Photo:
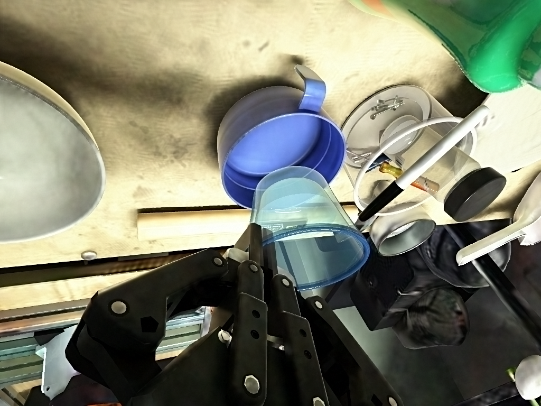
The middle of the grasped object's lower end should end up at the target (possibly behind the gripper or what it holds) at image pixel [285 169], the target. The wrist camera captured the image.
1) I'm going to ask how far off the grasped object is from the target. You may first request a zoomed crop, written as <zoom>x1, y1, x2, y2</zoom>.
<zoom>150, 0, 450, 300</zoom>
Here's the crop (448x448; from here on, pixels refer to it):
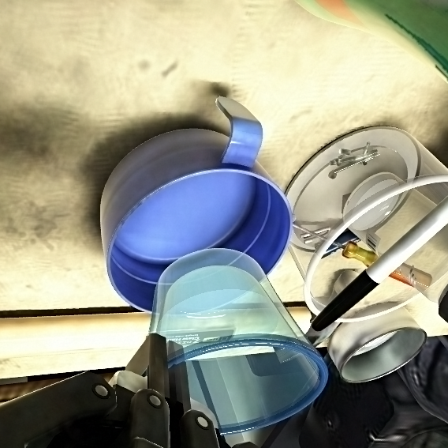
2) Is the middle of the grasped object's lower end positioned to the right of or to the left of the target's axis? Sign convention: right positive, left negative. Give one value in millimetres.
-3
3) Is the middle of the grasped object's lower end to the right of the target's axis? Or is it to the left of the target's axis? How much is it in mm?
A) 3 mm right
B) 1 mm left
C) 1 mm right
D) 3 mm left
D
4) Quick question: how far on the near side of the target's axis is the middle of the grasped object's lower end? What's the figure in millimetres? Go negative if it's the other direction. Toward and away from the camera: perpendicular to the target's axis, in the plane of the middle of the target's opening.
15
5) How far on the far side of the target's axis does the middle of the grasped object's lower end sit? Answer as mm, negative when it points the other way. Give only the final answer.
-15
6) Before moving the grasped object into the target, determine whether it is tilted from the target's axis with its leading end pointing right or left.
Right
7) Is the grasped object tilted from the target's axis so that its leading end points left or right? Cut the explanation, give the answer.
Right
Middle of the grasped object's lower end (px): (208, 283)
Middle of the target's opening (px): (202, 252)
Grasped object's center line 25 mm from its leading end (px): (217, 324)
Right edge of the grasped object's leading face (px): (259, 267)
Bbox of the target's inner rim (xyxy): [110, 172, 289, 314]
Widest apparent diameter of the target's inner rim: 188 px
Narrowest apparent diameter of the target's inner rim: 129 px
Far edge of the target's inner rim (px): (224, 304)
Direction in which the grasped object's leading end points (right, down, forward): [-0.12, -0.79, 0.61]
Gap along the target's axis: 34 mm
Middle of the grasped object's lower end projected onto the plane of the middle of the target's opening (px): (189, 237)
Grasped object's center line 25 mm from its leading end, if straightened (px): (225, 321)
